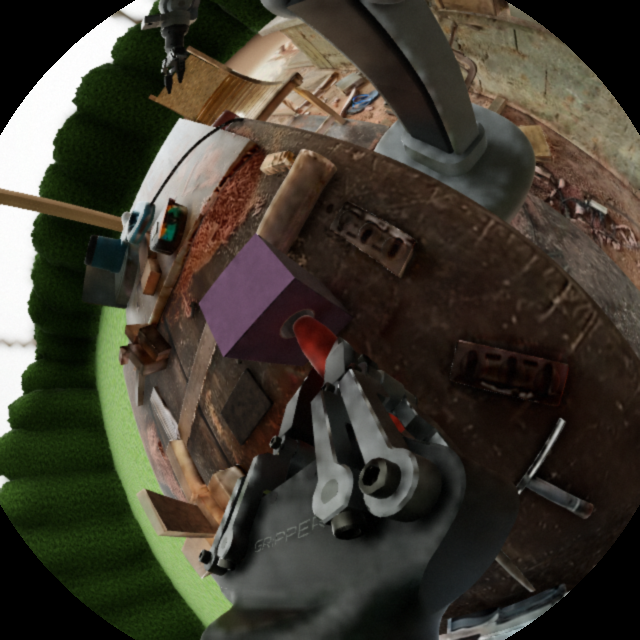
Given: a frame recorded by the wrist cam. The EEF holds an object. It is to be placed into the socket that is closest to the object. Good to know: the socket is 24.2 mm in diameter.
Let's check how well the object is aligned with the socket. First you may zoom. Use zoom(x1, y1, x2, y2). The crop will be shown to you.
zoom(240, 270, 340, 370)
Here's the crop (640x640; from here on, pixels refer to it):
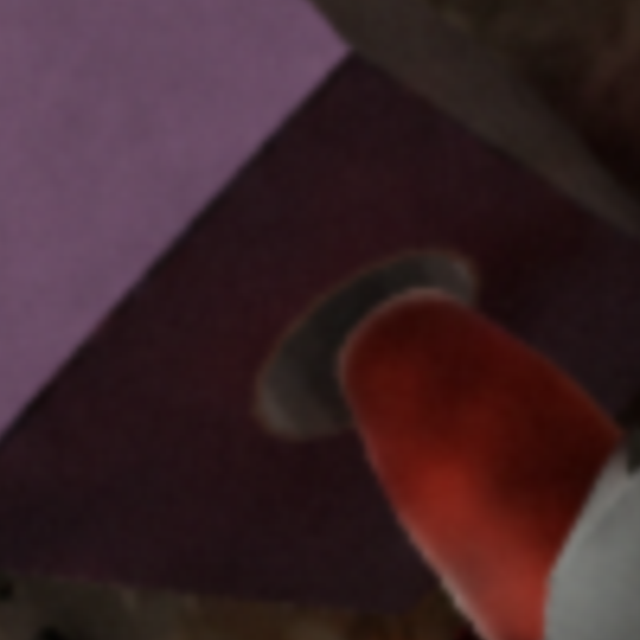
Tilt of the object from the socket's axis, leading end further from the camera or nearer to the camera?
Further
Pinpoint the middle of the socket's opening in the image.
(369, 347)
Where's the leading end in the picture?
(396, 341)
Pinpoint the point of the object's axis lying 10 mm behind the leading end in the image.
(452, 410)
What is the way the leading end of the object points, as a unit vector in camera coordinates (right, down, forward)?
[-0.57, -0.65, 0.50]
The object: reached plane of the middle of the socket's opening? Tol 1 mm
Yes
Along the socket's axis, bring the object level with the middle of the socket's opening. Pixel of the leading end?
(393, 337)
